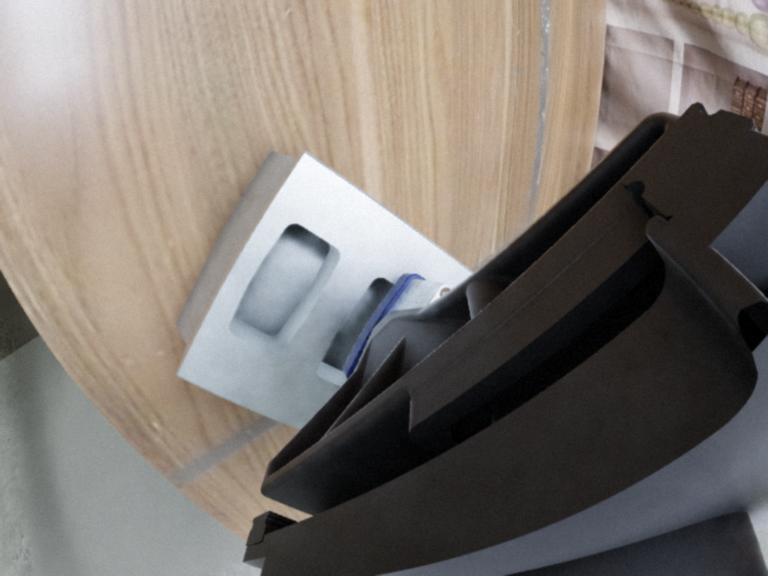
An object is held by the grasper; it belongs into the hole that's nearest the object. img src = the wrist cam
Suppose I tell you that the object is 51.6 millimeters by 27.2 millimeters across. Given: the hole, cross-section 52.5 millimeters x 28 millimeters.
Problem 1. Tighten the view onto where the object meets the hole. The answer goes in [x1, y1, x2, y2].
[240, 200, 480, 440]
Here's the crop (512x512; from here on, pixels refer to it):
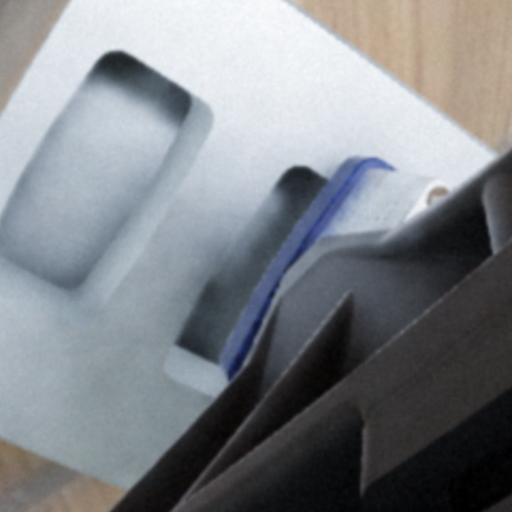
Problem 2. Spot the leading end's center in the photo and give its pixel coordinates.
x=328, y=287
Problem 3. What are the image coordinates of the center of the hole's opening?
x=273, y=294
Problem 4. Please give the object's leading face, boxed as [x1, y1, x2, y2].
[205, 145, 442, 421]
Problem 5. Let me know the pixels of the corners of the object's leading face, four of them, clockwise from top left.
x=343, y=145, x=442, y=215, x=312, y=421, x=205, y=362
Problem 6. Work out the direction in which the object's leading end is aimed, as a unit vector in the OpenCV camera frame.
[-0.28, -0.08, 0.96]
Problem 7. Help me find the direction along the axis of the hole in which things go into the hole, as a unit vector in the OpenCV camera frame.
[-0.34, -0.26, 0.91]
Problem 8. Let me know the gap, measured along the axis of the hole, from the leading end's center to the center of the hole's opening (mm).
7 mm
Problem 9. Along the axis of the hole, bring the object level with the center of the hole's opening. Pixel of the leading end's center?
x=315, y=275
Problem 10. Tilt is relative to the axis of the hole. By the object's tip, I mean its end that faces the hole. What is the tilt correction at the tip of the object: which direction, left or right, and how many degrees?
Left, 3°
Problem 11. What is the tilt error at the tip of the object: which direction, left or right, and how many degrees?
Right, 3°
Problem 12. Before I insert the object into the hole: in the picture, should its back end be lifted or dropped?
Dropped
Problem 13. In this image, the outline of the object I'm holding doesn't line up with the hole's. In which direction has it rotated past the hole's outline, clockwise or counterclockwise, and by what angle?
Clockwise, 2°.
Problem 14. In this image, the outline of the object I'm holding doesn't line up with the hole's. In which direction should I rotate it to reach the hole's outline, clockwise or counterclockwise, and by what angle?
Counterclockwise, 2°.
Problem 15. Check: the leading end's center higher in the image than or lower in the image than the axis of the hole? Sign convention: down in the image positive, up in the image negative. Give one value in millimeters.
-3
